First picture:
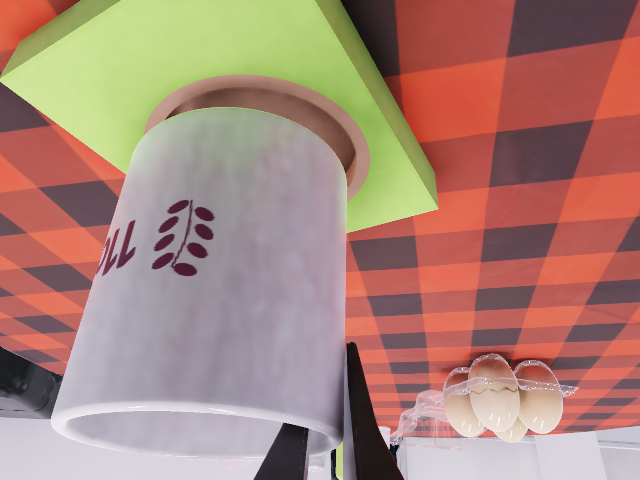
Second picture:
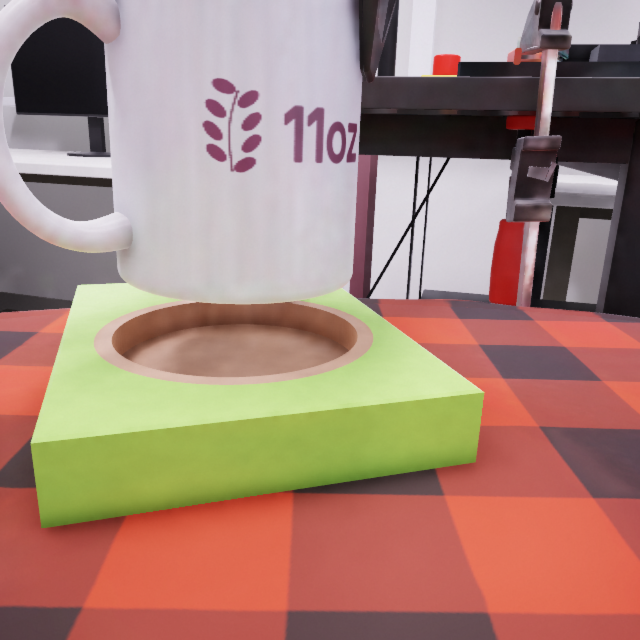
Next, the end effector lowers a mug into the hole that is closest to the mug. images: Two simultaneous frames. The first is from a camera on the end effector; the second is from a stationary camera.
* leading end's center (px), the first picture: [242, 181]
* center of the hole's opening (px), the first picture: [258, 164]
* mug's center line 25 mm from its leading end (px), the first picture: [234, 234]
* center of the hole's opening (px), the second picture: [238, 331]
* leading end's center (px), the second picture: [238, 275]
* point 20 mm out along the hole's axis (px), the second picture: [237, 276]
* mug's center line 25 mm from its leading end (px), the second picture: [239, 206]
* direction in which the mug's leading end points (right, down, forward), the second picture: [-0.05, 0.95, 0.31]
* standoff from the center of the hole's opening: 17.9 mm
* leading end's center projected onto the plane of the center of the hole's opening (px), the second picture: [238, 322]
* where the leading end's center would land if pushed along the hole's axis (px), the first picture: [247, 147]

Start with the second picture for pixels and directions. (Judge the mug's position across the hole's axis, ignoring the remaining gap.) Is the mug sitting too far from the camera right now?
Yes

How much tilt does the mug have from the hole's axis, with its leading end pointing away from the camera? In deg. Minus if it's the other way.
+0.5

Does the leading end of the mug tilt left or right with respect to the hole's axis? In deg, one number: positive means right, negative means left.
-1.1

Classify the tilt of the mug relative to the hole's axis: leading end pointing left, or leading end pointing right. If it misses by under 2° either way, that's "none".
none
